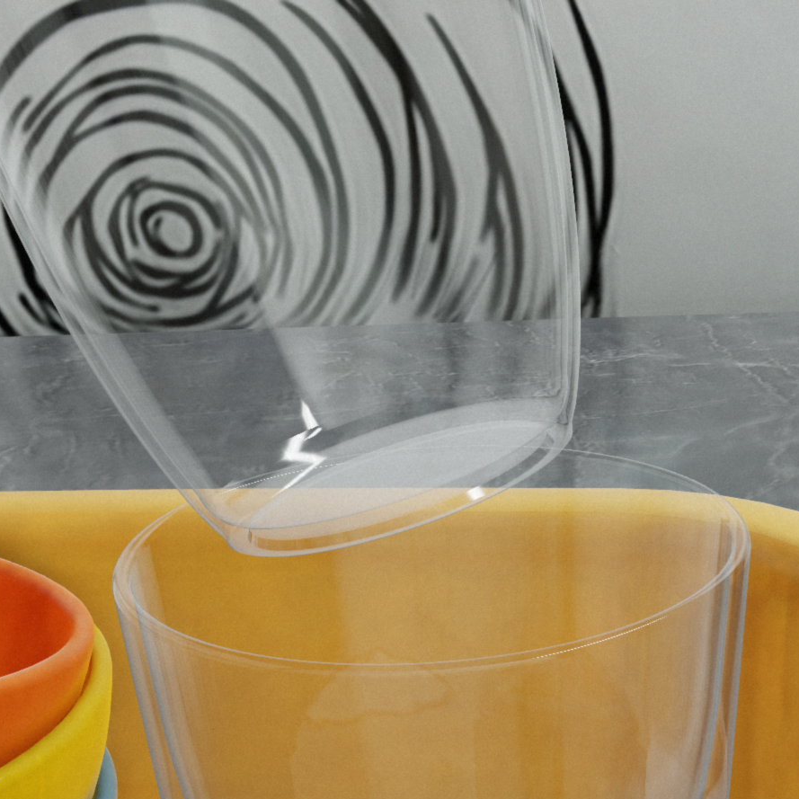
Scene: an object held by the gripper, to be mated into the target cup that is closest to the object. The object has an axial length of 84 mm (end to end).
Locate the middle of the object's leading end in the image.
(400, 487)
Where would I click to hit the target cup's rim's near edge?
(440, 662)
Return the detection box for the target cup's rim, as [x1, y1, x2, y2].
[128, 449, 727, 664]
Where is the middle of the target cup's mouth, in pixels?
(430, 543)
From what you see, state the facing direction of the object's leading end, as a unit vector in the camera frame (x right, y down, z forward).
[0.30, 0.91, 0.27]
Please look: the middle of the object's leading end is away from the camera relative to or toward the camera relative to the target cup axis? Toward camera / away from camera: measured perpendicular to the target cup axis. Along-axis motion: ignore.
toward
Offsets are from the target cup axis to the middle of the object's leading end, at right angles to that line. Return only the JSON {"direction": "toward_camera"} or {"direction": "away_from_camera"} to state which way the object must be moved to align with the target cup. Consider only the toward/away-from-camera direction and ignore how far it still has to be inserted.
{"direction": "away_from_camera"}
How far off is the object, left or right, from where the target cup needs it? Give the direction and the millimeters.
3.4 mm left
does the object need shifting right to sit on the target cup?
yes
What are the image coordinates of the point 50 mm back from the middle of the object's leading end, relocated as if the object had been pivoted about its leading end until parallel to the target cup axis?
(371, 100)
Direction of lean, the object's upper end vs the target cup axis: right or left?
left
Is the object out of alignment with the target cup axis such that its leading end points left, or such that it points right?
right
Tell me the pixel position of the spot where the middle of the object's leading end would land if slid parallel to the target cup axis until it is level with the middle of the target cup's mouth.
(405, 549)
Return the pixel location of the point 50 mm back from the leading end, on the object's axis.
(275, 114)
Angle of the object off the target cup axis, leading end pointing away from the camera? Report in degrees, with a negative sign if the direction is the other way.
-5
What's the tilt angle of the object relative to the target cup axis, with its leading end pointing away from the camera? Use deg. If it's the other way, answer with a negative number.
-5
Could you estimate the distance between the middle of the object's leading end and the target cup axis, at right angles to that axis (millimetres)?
3.6 mm
